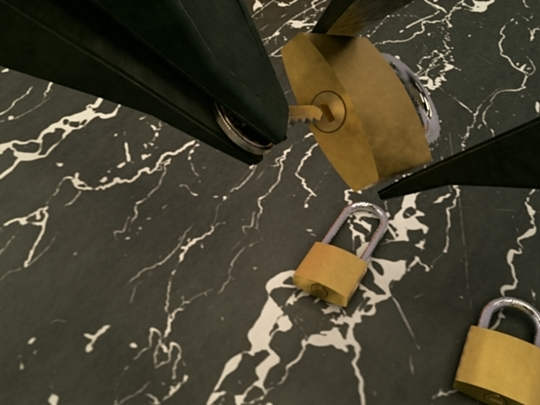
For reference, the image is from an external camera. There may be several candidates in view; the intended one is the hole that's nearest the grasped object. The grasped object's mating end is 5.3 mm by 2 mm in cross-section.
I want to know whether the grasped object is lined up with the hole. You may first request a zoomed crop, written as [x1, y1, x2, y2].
[270, 60, 370, 160]
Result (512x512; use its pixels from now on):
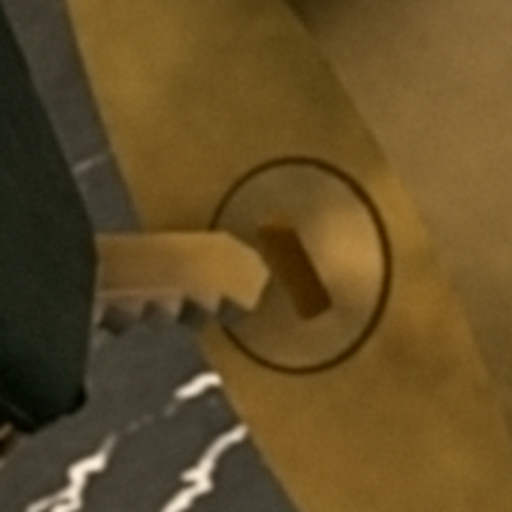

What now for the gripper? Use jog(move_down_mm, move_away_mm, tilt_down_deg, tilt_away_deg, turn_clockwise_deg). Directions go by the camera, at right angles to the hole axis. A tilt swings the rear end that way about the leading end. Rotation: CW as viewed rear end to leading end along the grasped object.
jog(0.1, -0.6, 3, 0, 8)
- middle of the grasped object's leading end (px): (251, 269)
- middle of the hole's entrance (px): (294, 266)
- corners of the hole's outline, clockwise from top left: (251, 228), (283, 205), (336, 304), (304, 327)
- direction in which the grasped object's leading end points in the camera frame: [0.60, -0.15, 0.79]
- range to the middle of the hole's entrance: 17.0 cm
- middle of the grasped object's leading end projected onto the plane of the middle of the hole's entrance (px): (284, 265)
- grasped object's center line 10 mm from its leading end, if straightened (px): (149, 283)
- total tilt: 3 degrees
